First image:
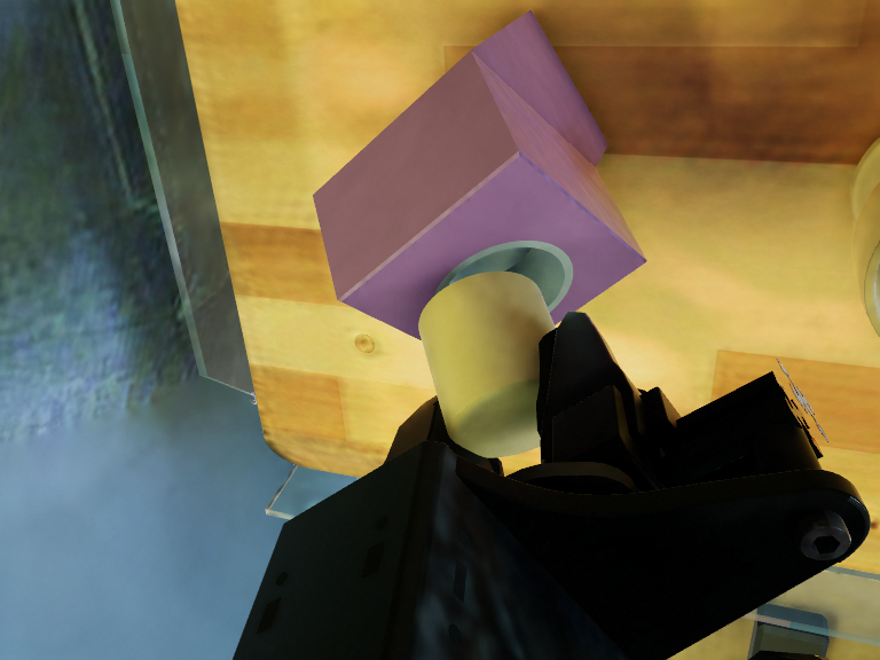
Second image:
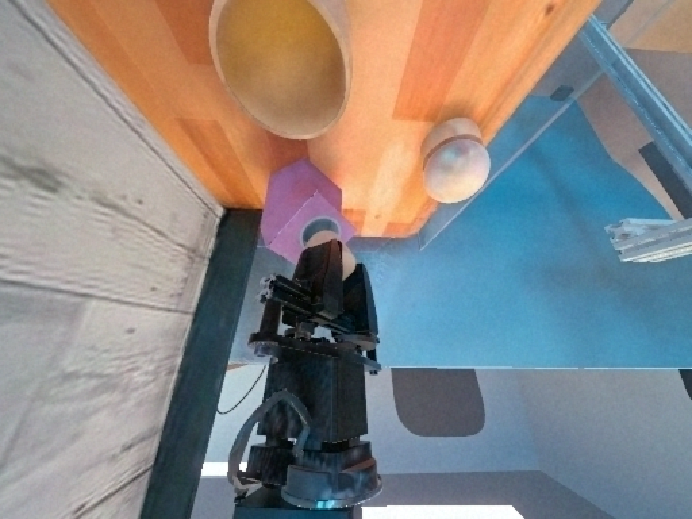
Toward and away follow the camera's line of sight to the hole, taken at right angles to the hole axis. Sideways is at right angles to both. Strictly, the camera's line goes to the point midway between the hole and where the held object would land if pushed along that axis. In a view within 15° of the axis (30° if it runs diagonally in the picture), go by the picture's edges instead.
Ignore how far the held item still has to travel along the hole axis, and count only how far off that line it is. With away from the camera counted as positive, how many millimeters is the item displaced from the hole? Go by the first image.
-2.0 mm

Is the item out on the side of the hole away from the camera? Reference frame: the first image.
No

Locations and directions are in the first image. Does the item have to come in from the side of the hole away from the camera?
No

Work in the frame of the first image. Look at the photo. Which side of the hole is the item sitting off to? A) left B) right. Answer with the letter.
A

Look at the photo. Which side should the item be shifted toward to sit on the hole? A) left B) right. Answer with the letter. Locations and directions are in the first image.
B
